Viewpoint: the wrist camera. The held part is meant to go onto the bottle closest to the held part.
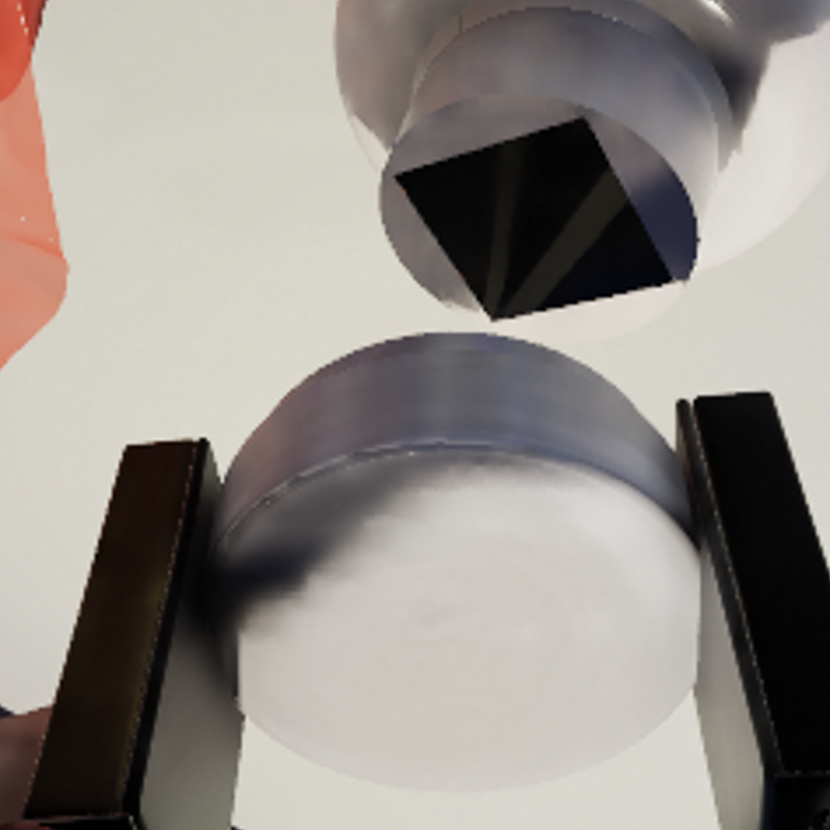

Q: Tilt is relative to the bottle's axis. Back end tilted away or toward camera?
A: toward

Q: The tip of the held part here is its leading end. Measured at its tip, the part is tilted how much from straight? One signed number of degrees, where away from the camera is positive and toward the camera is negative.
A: +16°

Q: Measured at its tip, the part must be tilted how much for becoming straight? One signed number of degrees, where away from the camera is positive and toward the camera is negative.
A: -16°

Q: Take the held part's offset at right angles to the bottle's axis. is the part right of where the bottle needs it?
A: yes

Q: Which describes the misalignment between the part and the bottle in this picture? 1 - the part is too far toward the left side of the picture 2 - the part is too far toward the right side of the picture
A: 2

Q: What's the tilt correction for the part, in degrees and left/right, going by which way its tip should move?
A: 12° right

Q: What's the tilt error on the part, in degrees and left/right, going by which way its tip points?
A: 12° left

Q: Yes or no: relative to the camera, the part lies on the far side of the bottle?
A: Yes
